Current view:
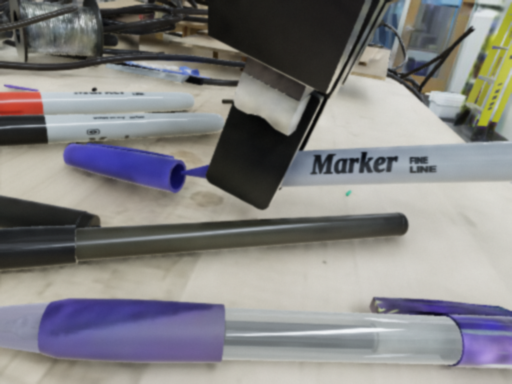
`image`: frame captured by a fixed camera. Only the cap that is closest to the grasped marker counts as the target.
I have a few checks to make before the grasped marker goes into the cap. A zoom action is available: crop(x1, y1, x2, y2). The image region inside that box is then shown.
crop(130, 120, 230, 220)
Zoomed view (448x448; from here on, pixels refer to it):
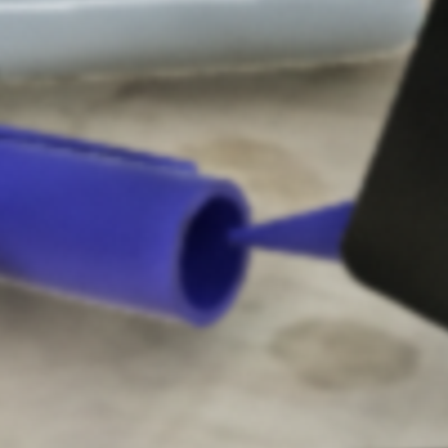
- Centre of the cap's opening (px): (213, 253)
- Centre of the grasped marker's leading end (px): (229, 237)
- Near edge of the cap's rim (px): (181, 247)
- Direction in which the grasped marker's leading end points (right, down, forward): [-0.94, 0.02, 0.33]
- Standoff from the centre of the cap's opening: 2.3 mm
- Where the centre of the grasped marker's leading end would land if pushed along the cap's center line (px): (204, 232)
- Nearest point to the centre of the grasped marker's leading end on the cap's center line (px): (238, 258)

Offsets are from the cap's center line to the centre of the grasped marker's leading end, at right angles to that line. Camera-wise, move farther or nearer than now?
Farther
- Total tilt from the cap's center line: 12°
